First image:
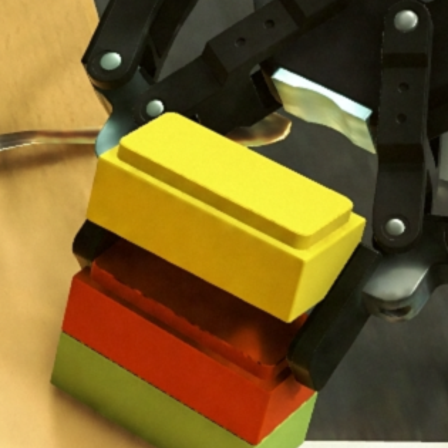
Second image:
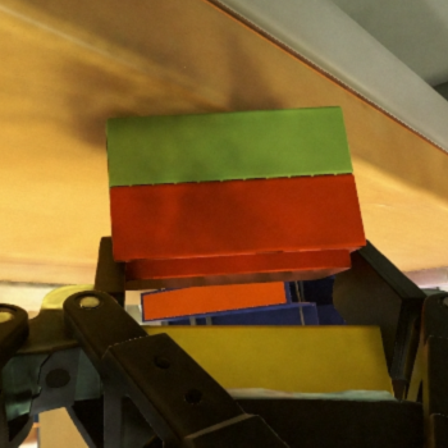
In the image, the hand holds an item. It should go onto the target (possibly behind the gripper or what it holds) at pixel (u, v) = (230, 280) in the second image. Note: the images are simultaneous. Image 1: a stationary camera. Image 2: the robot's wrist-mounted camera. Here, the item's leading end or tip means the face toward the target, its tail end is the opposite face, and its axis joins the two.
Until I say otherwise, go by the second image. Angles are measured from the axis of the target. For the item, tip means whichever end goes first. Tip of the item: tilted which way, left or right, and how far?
2° to the right
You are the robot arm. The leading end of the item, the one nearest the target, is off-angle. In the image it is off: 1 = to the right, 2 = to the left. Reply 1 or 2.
1
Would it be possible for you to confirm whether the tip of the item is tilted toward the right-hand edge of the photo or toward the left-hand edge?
It is tilted toward the right-hand edge.
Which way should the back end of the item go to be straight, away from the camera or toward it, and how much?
Away from the camera, 8 degrees.
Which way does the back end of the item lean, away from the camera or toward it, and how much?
Toward the camera, 8 degrees.
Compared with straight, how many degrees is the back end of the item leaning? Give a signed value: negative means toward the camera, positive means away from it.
-8°
